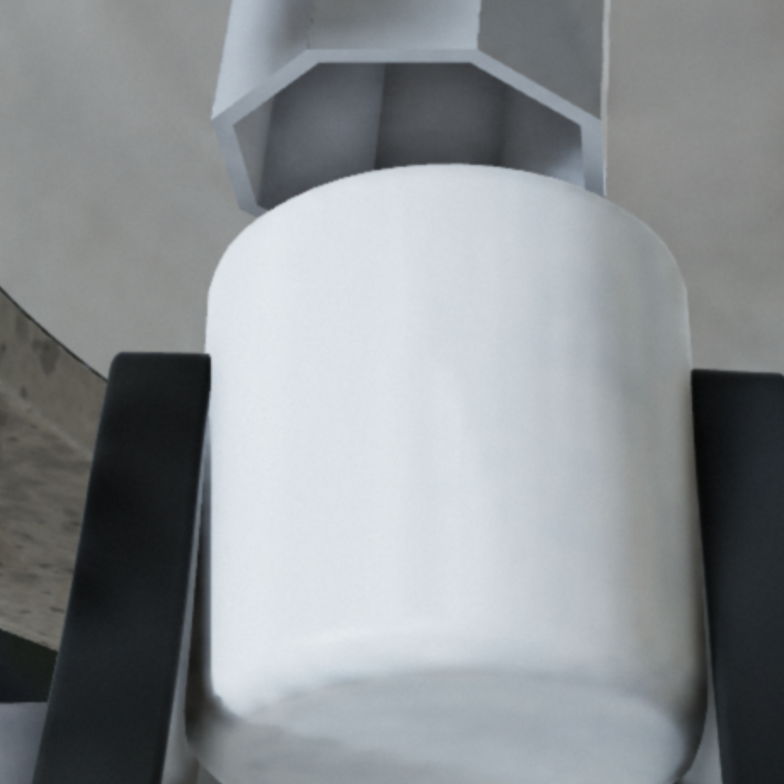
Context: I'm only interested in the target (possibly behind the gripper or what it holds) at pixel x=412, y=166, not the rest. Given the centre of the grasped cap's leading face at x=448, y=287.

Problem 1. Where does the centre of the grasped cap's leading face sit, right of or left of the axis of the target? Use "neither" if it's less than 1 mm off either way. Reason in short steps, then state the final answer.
Leading end at x=448, y=287, target at x=412, y=166
Gap along the axis ≈ 4.4 mm
Pushed straight on, it lands at x=452, y=235
Its miss has a component of 45.7 px right
Scale that way ≈ 13.8 px/mm
Offset = 45.7 / 13.8 = 3.3 mm
Answer: right

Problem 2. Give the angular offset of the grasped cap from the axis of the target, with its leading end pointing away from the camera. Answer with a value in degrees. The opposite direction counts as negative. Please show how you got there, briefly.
Leading end at x=448, y=287
30 mm back along its center line: x=446, y=693
If it were straight, that would be at x=416, y=694
The difference has a component of 2.6 px toward the camera
At about 5.58 px/mm, that's 2.6 / 5.58 = 0.5 mm
Its rear end leans asin(0.5 / 30) = 1° that way, so its leading end points away from the camera
Answer: 1

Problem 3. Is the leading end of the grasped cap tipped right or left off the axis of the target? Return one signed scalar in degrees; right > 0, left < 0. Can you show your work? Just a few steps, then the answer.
Leading end at x=448, y=287
30 mm back along its center line: x=446, y=693
If it were straight, that would be at x=416, y=694
The difference has a component of 29.7 px right
At about 15.78 px/mm, that's 29.7 / 15.78 = 1.9 mm
Its rear end leans asin(1.9 / 30) = 4° that way, so its leading end points left
Answer: -4

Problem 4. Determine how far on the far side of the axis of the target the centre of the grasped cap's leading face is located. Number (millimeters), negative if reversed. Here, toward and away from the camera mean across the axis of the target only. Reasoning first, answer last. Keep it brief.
Leading end at x=448, y=287, target at x=412, y=166
Gap along the axis ≈ 4.4 mm
Pushed straight on, it lands at x=452, y=235
Its miss has a component of 65.5 px away from the camera
Scale that way ≈ 7.61 px/mm
Offset = 65.5 / 7.61 = 8.6 mm
Answer: 8.6
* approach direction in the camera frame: [0.05, -0.79, 0.61]
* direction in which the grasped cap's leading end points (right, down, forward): [-0.02, -0.78, 0.62]
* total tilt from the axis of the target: 4°
